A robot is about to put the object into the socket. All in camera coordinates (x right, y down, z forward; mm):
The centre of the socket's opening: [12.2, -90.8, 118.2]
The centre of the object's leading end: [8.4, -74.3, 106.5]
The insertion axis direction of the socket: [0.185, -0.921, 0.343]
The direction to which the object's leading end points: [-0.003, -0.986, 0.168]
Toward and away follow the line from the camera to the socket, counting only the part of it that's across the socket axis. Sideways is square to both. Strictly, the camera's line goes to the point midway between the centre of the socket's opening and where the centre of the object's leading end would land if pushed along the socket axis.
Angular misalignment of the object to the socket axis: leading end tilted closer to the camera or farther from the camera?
Closer

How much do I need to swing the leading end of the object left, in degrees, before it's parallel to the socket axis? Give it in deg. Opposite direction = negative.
-12.2

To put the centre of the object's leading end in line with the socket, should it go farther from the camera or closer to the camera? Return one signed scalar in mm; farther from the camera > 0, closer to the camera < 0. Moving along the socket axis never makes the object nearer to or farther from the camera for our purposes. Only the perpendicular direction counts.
+5.2
